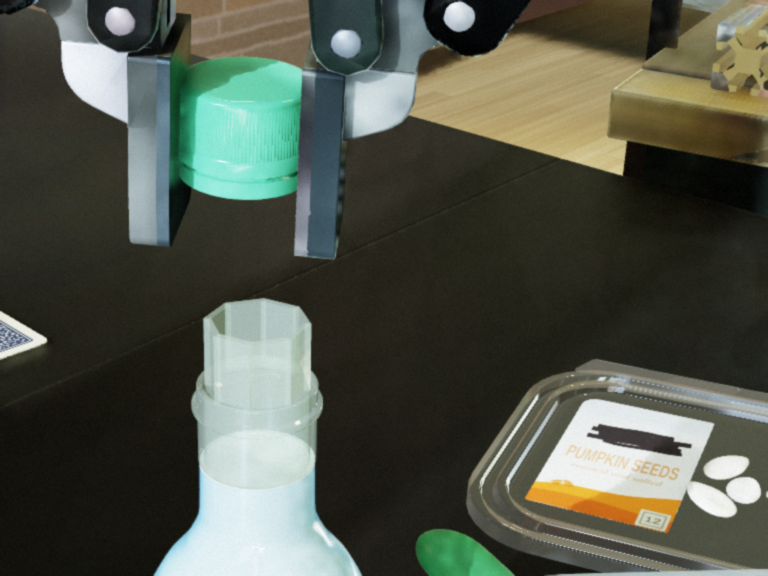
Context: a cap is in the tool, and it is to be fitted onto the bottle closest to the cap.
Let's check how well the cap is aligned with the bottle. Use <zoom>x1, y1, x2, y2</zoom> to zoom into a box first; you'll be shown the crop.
<zoom>80, 40, 460, 420</zoom>
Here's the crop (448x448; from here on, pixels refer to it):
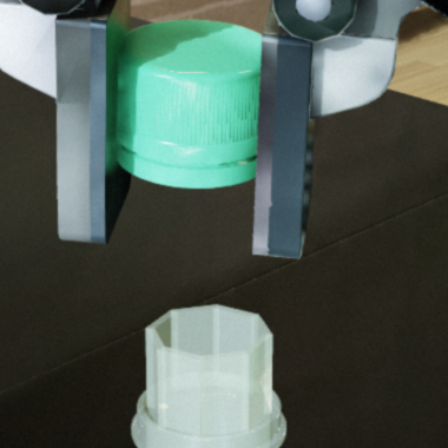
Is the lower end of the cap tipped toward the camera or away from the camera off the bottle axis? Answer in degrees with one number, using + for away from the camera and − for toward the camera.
4
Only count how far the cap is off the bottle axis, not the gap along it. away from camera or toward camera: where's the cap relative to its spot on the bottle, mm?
away from camera, 3.5 mm
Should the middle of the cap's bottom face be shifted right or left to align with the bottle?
Right
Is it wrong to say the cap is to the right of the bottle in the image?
Yes
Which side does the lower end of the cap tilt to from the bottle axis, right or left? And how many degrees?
Left, 1°
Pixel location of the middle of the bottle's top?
(209, 331)
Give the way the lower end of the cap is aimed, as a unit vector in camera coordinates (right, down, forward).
[-0.07, 0.87, 0.48]
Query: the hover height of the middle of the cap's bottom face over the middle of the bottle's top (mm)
29.4 mm
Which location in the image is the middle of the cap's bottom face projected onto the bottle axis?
(208, 162)
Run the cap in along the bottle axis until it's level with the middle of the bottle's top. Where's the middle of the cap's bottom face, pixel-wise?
(195, 322)
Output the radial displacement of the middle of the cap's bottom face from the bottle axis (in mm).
4.2 mm
